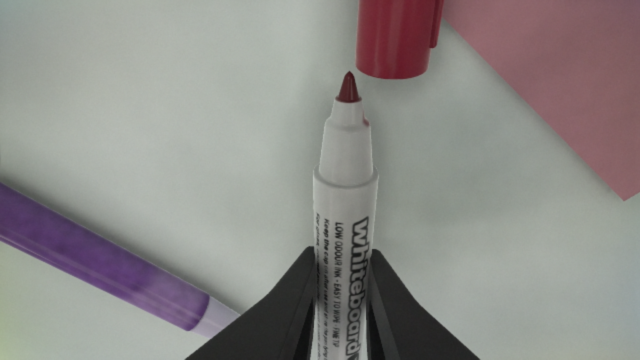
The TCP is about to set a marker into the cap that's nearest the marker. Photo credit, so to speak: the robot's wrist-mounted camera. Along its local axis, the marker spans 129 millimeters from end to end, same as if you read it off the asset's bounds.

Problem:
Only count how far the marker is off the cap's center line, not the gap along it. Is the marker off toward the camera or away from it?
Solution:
toward

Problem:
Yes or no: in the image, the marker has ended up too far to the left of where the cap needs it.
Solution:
Yes

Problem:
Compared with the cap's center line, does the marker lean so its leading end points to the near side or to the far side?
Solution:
Far side

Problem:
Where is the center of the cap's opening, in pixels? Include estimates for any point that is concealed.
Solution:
(391, 65)

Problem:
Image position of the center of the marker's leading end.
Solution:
(349, 70)

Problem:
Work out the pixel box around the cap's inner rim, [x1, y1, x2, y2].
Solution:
[359, 54, 423, 78]

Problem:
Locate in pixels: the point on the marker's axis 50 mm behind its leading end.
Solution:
(342, 246)

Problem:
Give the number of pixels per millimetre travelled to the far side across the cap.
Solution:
1.7

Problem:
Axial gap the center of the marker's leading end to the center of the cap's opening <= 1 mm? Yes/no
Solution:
Yes

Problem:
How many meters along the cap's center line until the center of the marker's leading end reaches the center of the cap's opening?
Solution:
0.0006 m

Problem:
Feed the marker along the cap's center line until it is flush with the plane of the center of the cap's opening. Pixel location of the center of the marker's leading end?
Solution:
(349, 67)

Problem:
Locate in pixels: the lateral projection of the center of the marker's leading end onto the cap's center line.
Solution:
(390, 68)

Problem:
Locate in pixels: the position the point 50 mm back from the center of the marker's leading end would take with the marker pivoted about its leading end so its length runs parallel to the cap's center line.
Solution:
(344, 234)
